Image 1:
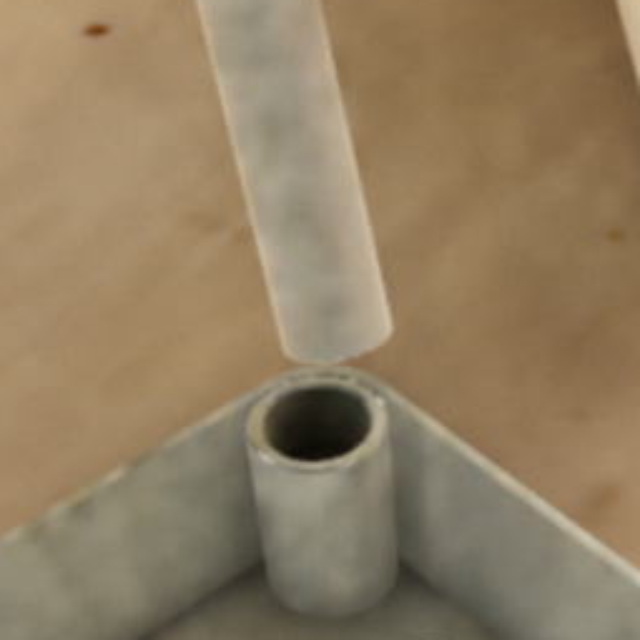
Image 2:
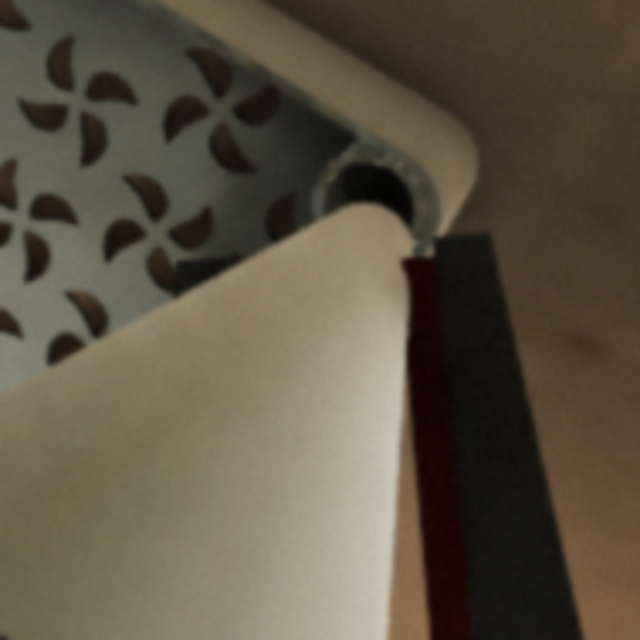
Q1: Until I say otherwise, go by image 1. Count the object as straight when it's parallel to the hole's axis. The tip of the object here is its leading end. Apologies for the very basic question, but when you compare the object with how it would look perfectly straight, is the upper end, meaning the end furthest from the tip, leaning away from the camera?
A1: Yes
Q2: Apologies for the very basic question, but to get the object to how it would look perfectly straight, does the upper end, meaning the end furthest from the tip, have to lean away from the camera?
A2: No
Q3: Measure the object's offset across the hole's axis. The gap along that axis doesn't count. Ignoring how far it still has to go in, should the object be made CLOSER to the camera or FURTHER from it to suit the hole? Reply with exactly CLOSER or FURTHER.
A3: CLOSER
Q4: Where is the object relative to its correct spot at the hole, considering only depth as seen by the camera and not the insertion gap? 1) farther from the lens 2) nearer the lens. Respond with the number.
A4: 1
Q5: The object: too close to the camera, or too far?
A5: Too far
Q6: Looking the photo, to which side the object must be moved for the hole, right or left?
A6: Left
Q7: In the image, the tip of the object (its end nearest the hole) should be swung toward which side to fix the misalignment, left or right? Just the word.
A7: left
